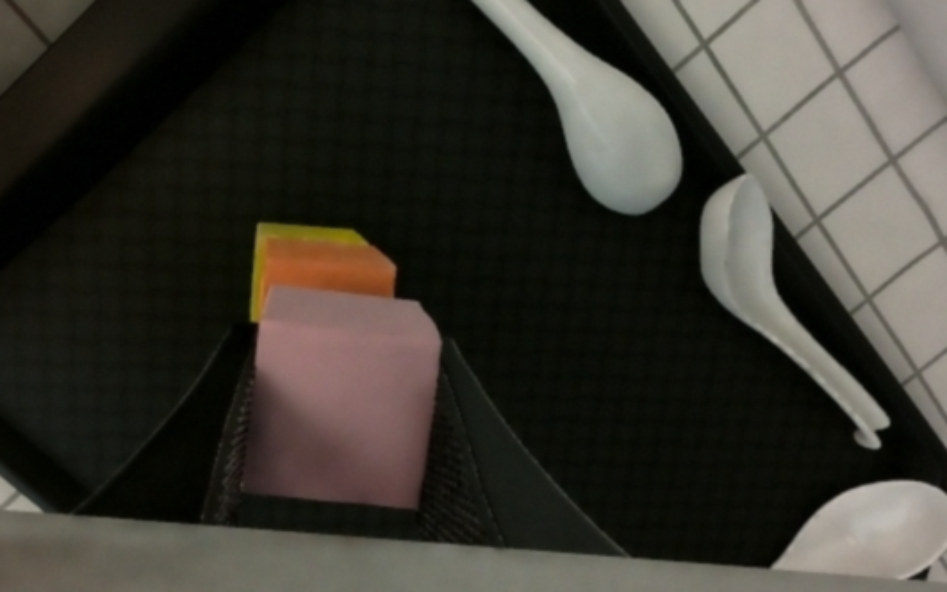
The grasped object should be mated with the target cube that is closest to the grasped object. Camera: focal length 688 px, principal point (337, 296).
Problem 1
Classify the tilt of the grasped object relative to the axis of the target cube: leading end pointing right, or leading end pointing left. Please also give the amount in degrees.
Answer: right, 3°

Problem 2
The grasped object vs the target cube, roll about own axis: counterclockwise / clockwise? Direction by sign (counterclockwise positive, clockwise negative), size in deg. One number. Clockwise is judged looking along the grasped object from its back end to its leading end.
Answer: -2

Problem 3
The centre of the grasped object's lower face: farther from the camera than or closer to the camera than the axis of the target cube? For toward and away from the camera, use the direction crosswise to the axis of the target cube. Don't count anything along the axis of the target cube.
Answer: farther

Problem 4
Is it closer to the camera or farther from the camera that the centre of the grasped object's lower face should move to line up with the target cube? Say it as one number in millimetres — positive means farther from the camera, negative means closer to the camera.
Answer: -3

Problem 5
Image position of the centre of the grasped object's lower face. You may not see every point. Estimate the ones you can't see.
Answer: (335, 363)

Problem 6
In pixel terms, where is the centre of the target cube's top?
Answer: (326, 325)

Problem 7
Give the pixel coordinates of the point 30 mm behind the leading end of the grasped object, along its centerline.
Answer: (341, 410)

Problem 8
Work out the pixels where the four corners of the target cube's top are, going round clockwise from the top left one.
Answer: (265, 255), (397, 265), (384, 391), (256, 384)

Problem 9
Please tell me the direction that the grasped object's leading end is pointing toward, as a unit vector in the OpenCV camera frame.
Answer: [-0.04, -0.20, 0.98]

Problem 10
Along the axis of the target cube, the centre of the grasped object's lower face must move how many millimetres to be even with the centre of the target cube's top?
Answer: 23 mm

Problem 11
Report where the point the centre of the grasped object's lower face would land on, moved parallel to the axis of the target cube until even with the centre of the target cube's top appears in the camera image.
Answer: (327, 335)

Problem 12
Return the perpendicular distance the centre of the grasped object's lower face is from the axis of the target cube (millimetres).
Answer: 3 mm
